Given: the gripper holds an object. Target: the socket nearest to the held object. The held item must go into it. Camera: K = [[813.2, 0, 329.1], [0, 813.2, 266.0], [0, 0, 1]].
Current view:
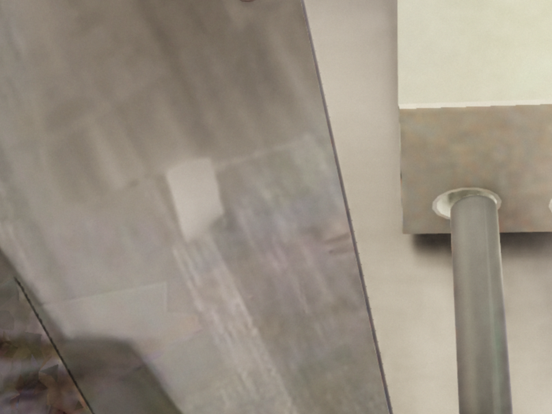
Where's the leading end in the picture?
[473, 202]
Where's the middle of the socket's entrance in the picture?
[466, 204]
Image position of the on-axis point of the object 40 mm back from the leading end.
[483, 358]
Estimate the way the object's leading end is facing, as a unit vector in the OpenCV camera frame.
[0.02, -0.89, 0.45]
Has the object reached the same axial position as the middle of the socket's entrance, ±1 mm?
Yes
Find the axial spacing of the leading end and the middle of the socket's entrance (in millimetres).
1 mm
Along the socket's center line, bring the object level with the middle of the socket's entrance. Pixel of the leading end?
[473, 200]
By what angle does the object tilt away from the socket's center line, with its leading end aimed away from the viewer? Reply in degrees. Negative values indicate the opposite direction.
1
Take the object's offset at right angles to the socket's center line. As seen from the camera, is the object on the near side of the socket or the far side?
near
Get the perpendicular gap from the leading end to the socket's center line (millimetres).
2 mm
